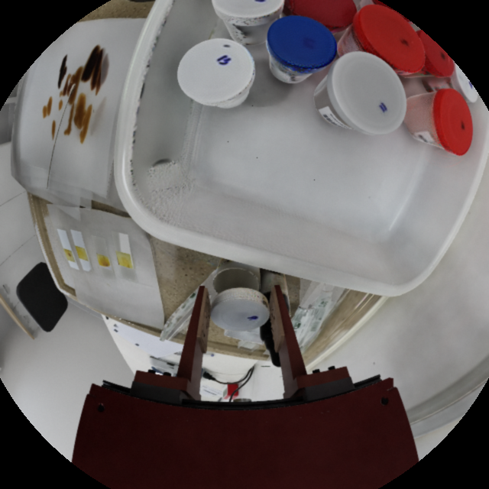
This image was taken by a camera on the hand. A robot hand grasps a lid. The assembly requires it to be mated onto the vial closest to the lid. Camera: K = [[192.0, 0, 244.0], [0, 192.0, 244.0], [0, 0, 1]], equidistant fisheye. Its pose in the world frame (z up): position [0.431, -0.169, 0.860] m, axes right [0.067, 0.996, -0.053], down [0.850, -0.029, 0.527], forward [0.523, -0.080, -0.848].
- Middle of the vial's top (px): (236,286)
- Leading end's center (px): (239,306)
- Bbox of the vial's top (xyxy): [212, 267, 260, 302]
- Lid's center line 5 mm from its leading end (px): (239,312)
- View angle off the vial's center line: 44.7°
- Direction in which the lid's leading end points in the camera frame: [-0.04, -0.56, 0.83]
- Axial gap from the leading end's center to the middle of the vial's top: 20 mm
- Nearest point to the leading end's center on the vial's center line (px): (234,304)
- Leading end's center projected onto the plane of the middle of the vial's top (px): (241,288)
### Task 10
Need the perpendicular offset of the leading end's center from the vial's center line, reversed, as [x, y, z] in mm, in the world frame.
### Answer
[-2.5, -3.9, 0.0]
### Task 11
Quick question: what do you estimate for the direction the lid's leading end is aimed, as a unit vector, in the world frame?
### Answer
[-0.04, -0.09, -1.00]
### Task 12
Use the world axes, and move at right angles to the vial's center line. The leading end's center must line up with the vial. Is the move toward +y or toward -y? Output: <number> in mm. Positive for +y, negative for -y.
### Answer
-4
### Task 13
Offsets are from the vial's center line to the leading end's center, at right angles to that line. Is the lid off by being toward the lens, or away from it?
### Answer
Away from the lens, 2 mm.
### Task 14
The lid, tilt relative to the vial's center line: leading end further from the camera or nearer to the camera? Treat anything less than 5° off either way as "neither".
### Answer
neither
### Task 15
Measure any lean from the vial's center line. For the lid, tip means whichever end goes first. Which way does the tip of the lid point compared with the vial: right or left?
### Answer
Left
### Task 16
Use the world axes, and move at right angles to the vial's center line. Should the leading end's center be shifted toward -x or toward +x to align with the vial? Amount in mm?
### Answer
-x, 3 mm
